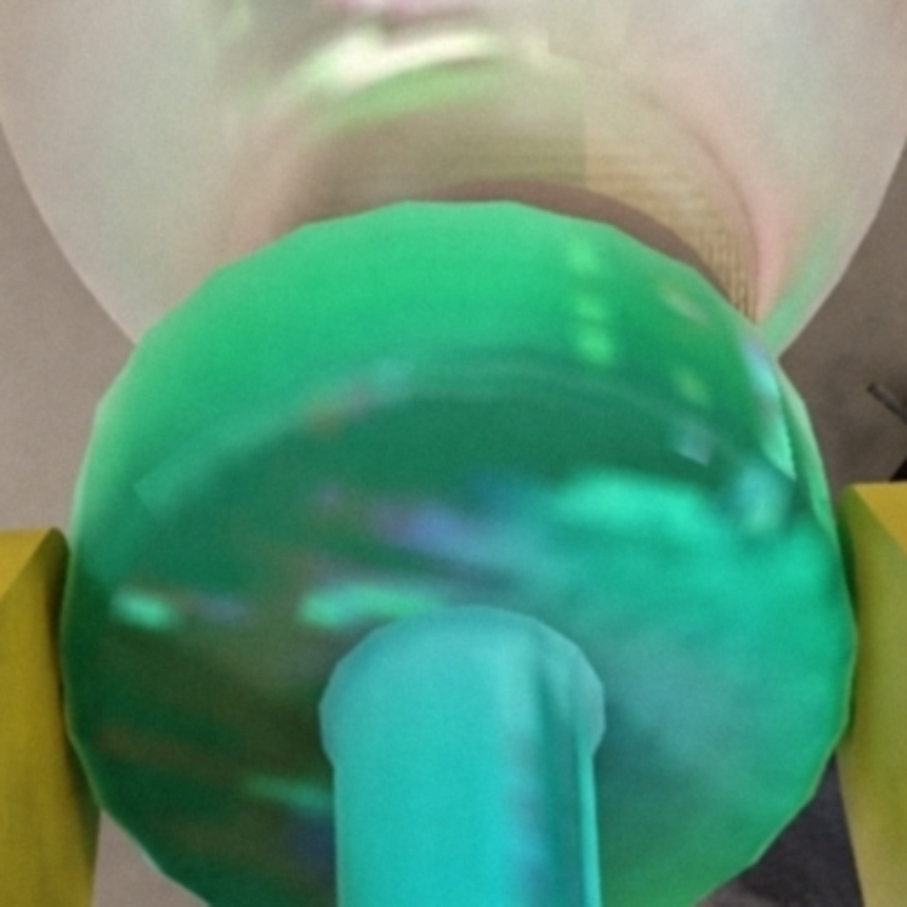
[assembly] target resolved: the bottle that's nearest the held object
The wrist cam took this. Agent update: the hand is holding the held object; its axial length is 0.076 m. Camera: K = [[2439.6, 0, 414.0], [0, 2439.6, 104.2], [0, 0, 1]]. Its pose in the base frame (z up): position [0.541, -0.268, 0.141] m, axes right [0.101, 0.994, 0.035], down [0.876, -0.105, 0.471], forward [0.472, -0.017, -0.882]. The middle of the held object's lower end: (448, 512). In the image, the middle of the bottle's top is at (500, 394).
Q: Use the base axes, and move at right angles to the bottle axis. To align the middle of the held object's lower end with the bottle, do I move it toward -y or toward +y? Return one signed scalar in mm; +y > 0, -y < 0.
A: 2.8
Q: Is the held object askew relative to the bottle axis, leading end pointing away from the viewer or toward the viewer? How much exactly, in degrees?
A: Away, 1 degree
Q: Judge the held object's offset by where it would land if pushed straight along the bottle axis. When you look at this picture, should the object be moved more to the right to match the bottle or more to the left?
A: right
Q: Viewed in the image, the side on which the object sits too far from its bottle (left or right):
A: Left
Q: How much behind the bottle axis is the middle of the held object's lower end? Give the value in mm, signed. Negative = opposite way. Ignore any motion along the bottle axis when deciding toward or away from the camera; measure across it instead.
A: -2.8
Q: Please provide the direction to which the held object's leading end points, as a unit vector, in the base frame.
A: [0.01, 0.01, -1.00]
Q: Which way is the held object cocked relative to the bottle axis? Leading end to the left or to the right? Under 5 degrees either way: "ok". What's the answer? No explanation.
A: ok
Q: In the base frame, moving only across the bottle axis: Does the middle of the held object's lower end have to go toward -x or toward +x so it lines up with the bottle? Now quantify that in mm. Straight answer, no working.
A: +x, 2.8 mm
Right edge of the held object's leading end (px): (817, 479)
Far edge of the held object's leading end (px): (477, 791)
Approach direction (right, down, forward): [-0.03, -0.47, 0.88]
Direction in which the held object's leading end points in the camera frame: [-0.03, -0.46, 0.89]
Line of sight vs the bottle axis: 35 degrees
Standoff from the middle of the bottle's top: 12.4 mm
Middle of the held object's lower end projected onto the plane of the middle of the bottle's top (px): (436, 352)
